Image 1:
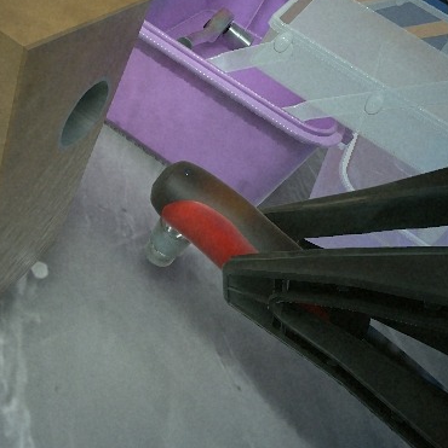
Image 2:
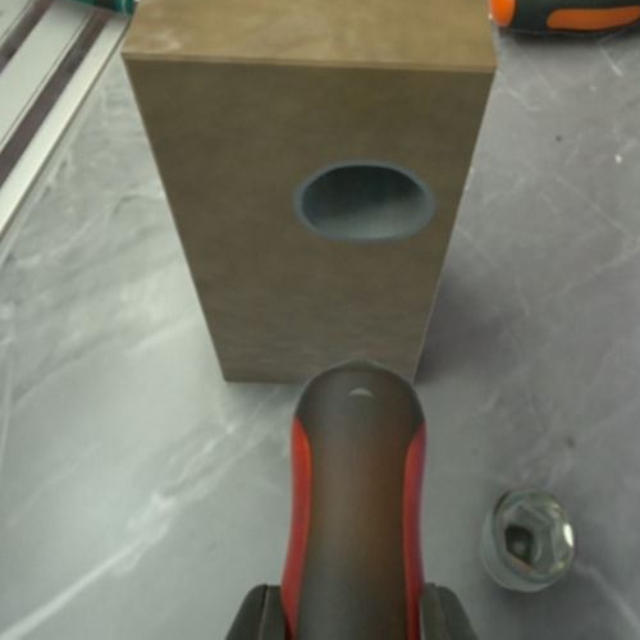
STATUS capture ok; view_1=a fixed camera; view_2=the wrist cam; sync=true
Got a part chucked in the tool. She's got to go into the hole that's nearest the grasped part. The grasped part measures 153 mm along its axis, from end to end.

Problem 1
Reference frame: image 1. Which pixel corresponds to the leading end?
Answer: (160,174)
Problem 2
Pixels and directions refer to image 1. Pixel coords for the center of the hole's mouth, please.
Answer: (85,114)
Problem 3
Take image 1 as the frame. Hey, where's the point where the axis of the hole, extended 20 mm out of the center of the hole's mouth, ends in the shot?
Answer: (139,151)
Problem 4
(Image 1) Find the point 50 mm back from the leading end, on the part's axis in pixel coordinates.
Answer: (297,288)
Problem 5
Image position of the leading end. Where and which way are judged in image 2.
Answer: (361,367)
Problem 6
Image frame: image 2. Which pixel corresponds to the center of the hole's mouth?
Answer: (364,205)
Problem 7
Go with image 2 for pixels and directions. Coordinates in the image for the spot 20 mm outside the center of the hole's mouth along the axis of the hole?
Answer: (363,307)
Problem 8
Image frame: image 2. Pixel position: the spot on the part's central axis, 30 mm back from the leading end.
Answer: (352,600)
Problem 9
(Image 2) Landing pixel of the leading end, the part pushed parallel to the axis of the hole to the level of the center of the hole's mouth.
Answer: (363,213)
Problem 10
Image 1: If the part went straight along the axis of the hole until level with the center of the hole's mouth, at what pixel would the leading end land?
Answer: (83,120)
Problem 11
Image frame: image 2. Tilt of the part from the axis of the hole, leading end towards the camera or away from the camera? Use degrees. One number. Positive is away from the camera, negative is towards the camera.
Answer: -5
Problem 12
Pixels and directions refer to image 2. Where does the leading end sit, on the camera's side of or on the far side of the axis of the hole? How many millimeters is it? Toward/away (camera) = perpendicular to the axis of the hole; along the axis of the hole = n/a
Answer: far side, 2.5 mm
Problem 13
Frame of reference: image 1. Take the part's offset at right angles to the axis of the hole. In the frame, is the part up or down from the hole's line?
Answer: It's down from the line in the frame.
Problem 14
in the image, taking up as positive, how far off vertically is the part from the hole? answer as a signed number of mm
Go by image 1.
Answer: -1.9 mm
